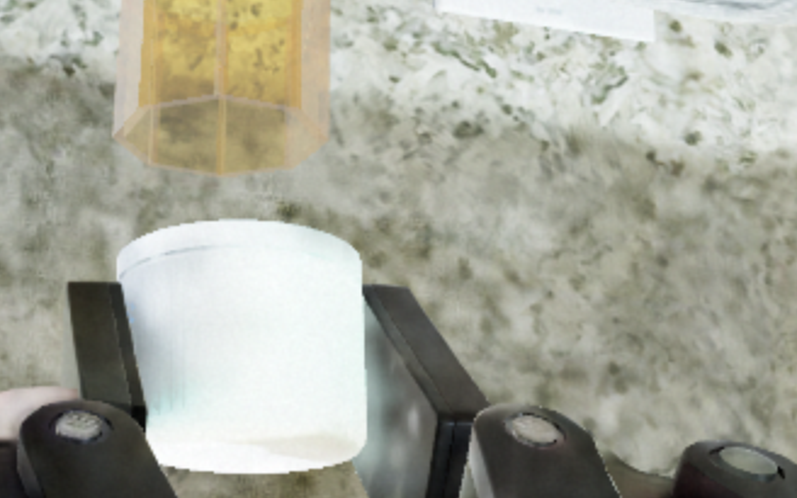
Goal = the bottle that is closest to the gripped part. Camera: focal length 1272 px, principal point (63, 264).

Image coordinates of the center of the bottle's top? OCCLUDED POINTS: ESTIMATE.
(219, 139)
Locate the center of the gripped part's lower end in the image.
(236, 264)
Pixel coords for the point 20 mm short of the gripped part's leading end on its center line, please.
(235, 412)
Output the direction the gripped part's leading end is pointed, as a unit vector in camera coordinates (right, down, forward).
[0.06, -0.93, 0.36]
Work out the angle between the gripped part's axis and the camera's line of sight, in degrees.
69°
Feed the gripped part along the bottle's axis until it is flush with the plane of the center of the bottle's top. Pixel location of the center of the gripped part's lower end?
(238, 175)
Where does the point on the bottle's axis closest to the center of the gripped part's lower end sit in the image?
(216, 234)
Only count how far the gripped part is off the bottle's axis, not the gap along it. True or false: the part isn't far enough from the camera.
False
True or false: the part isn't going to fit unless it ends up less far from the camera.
True
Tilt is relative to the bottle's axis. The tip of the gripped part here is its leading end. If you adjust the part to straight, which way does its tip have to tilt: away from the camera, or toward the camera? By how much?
Toward the camera, 4 degrees
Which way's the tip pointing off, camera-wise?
Away from the camera.
